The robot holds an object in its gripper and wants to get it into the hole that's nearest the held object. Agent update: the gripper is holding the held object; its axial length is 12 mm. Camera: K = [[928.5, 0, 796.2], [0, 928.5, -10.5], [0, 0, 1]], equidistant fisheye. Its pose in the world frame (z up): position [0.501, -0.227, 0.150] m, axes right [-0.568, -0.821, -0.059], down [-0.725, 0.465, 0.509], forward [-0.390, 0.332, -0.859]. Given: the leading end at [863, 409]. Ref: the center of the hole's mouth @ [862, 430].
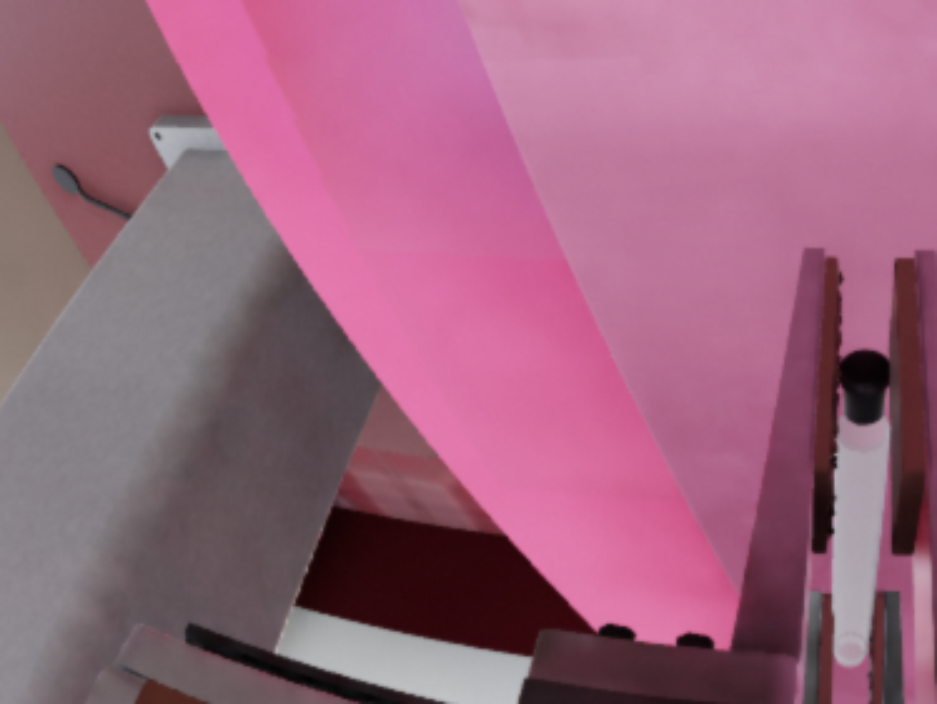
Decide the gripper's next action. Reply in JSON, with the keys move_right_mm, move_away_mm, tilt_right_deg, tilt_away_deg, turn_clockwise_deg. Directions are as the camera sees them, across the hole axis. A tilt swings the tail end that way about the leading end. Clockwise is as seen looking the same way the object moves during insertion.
{"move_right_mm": 0.0, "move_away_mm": -2.5, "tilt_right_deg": 0, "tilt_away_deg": -4, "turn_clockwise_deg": 0}
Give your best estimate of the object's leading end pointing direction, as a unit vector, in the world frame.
[-0.84, 0.54, 0.10]
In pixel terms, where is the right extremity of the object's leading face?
[884, 410]
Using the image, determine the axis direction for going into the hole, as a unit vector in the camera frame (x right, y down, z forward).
[0.03, 0.88, 0.48]
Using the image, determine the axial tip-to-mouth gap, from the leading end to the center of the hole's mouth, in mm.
2.7 mm
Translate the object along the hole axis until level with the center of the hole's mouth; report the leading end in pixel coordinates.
[863, 418]
